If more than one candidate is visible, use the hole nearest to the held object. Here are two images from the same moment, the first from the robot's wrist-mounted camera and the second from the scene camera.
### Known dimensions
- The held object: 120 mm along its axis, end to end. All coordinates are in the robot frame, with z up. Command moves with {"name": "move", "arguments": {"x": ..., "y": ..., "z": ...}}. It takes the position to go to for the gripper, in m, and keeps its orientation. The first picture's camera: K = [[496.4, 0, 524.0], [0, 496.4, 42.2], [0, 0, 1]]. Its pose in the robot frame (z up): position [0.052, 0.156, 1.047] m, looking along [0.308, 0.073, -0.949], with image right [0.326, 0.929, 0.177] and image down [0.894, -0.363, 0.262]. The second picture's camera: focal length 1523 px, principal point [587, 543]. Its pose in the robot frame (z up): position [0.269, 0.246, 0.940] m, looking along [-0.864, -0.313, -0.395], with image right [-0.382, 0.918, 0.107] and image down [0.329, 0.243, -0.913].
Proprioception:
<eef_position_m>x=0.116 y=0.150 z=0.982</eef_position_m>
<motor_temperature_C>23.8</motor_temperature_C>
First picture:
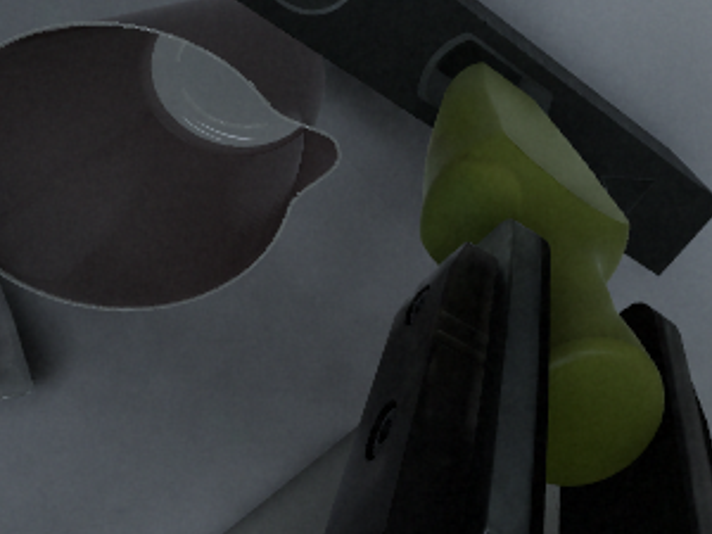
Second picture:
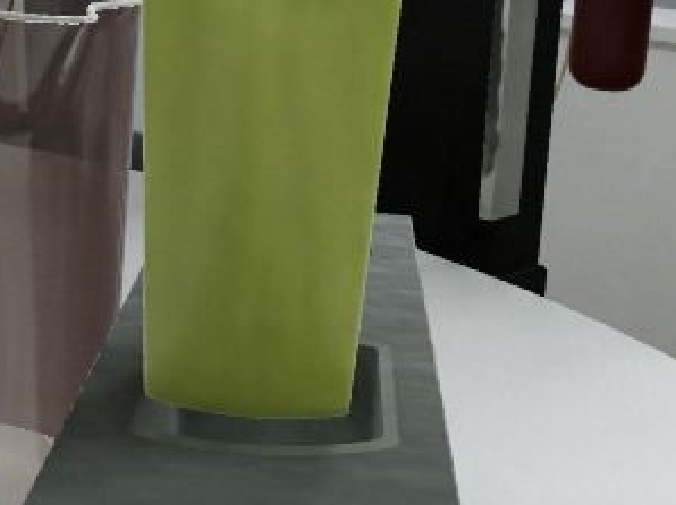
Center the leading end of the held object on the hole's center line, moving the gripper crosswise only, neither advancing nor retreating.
{"name": "move", "arguments": {"x": 0.112, "y": 0.150, "z": 0.982}}
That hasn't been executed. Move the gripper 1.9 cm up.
{"name": "move", "arguments": {"x": 0.116, "y": 0.150, "z": 1.001}}
